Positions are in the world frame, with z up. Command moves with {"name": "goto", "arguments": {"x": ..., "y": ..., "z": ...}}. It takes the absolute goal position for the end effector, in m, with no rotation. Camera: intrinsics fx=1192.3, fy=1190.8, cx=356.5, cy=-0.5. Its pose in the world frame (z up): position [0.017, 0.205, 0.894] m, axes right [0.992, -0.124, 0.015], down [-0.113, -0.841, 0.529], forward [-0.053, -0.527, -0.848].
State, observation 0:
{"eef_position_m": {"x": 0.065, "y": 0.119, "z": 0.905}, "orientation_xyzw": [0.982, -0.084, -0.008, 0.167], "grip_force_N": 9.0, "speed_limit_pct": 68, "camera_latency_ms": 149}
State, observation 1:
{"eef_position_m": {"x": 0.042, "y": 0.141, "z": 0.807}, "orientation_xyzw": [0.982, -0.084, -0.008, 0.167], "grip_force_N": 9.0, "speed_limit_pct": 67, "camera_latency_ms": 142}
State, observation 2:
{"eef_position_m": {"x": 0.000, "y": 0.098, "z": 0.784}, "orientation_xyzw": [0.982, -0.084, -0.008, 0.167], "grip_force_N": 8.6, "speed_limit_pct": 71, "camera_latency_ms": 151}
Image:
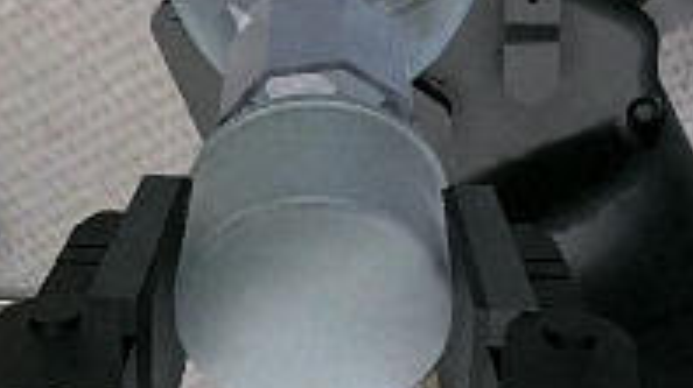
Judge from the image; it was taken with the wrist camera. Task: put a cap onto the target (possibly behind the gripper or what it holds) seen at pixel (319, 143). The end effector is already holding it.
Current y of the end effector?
0.098 m
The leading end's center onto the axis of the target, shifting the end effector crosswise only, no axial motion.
{"name": "goto", "arguments": {"x": 0.001, "y": 0.102, "z": 0.784}}
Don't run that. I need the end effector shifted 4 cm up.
{"name": "goto", "arguments": {"x": 0.000, "y": 0.098, "z": 0.824}}
